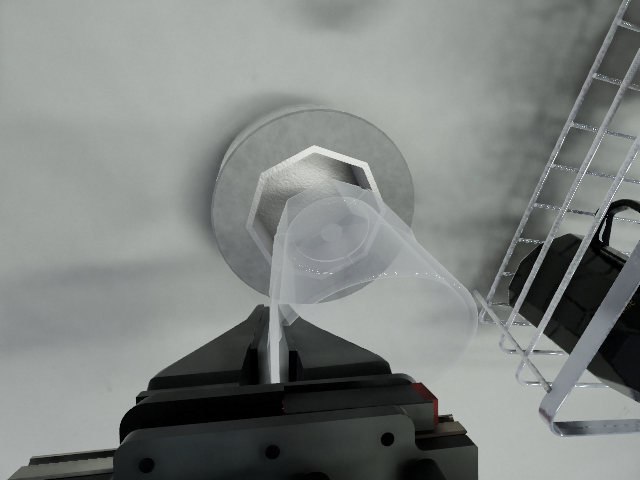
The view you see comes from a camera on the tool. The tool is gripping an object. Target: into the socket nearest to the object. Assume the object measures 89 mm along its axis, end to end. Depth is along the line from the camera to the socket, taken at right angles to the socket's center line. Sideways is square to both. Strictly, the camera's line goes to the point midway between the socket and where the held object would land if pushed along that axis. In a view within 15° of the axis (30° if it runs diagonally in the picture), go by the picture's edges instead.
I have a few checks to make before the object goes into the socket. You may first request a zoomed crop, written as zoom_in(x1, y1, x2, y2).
zoom_in(170, 110, 470, 410)
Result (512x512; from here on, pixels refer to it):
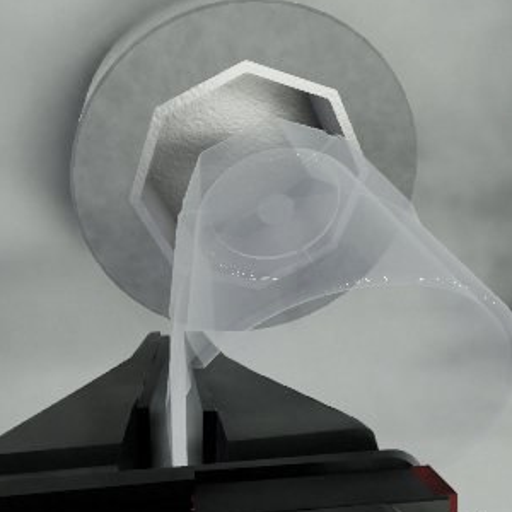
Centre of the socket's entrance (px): (253, 185)
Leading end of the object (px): (273, 203)
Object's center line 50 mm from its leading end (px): (309, 301)
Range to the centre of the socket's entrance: 20.9 cm
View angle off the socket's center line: 24°
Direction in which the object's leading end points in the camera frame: [-0.17, -0.58, 0.80]
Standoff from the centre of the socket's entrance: 7 mm
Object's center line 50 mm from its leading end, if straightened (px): (313, 273)
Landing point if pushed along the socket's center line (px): (269, 196)
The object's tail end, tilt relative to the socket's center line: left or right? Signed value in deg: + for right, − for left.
-6
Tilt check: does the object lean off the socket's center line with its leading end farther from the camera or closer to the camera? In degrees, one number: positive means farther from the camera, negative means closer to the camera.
-10
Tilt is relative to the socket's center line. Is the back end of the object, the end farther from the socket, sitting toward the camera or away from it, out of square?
Away from it
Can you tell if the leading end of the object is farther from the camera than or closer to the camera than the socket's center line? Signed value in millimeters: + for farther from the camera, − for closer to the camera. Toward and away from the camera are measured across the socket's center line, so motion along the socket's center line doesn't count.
+7
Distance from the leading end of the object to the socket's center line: 8 mm
